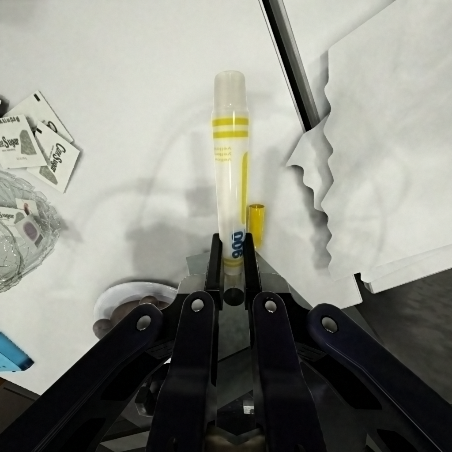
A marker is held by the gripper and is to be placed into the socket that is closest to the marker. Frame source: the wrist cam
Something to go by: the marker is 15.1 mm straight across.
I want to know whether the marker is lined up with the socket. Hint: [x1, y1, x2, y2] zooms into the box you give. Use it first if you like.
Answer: [180, 210, 310, 340]
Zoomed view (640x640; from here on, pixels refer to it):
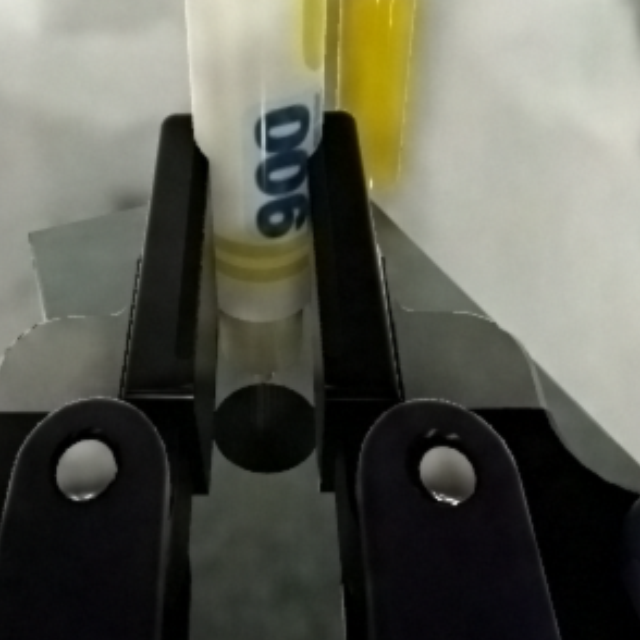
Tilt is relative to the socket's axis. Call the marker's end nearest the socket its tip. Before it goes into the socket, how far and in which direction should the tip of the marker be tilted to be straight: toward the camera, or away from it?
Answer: 4.7° toward the camera
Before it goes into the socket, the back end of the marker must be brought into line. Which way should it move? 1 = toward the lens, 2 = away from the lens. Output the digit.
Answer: 2
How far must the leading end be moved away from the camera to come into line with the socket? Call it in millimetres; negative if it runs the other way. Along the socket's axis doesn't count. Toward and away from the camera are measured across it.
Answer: -2.2
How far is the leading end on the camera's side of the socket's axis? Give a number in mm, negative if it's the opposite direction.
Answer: -2.2
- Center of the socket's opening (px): (265, 425)
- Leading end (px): (262, 378)
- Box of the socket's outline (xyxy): [212, 383, 320, 473]
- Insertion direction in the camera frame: [0.04, 0.91, 0.41]
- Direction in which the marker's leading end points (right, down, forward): [0.04, 0.88, 0.48]
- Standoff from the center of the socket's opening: 6.9 mm
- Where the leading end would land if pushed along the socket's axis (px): (263, 413)
